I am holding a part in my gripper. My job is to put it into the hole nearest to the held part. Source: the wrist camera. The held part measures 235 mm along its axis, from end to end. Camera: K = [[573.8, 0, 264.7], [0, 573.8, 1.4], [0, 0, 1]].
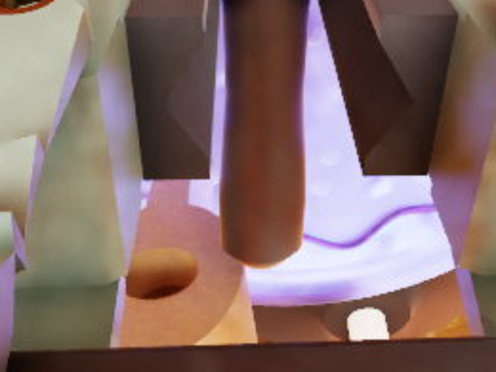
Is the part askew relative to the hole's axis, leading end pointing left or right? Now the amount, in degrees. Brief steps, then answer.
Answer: Leading end at (261, 258)
50 mm back along its center line: (264, 84)
If it were straight, that would be at (238, 94)
The difference has a component of 28.6 px right
At about 5.13 px/mm, that's 28.6 / 5.13 = 5.6 mm
Its back end leans asin(5.6 / 50) = 6° that way, so its leading end points left
So: Left, 6°
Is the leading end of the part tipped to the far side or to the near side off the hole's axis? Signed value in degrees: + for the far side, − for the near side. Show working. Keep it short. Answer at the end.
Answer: Leading end at (261, 258)
50 mm back along its center line: (264, 84)
If it were straight, that would be at (238, 94)
The difference has a component of 4.8 px to the far side
At about 3.37 px/mm, that's 4.8 / 3.37 = 1.4 mm
Its back end leans asin(1.4 / 50) = 2° that way, so its leading end points to the near side
So: -2
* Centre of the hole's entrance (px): (157, 272)
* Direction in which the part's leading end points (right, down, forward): [-0.02, 0.89, 0.46]
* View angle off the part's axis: 38°
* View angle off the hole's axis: 37°
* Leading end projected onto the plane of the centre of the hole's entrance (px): (262, 265)
